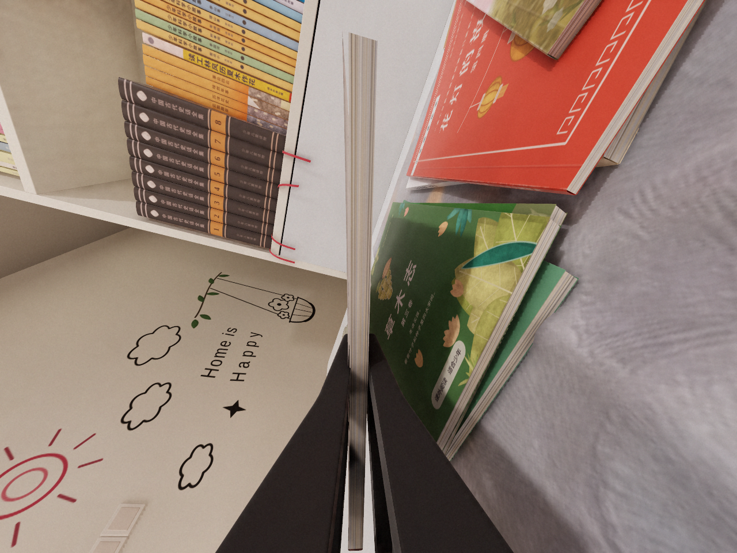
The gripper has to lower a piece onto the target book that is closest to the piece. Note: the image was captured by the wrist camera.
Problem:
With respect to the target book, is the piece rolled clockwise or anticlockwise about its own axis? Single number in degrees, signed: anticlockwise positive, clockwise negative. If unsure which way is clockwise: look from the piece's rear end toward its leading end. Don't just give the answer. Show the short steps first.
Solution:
Across its leading end, its midline runs from (359,370) to (363,161)
Matched to the target book, that would run from (359,365) to (364,159)
So it's rolled about 5° anticlockwise
Final answer: 5
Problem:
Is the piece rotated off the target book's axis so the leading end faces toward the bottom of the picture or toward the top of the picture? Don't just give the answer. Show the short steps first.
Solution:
Leading end at (361,276)
10 mm back along its center line: (348,276)
If it were straight, that would be at (349,273)
The difference has a component of 2.8 px toward the bottom of the picture
At about 1.28 px/mm, that's 2.8 / 1.28 = 2.2 mm
Its rear end leans asin(2.2 / 10) = 13° that way, so its leading end points toward the top of the picture
Final answer: up
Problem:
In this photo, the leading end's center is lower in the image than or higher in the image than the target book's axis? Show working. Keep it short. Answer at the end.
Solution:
Leading end at (361,276), target book at (391,300)
Gap along the axis ≈ 34.2 mm
Pushed straight on, it lands at (401,286)
Its miss has a component of 15.7 px toward the top of the picture
Scale that way ≈ 1.18 px/mm
Offset = 15.7 / 1.18 = 13.3 mm
Final answer: higher
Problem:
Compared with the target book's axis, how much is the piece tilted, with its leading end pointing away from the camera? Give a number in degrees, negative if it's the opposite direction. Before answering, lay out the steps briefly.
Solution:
If it were straight, the piece would be seen about 80° from end-on
It's seen about 89° from end-on
Its rear end leans 89 - 80 = 9° further from the camera, so its leading end points nearer to the camera
Final answer: -9
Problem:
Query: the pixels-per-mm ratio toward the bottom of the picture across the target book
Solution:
1.1
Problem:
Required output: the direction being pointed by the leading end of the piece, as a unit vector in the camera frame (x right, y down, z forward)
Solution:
[1.00, 0.01, 0.05]
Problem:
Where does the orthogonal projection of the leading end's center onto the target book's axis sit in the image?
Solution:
(354,291)
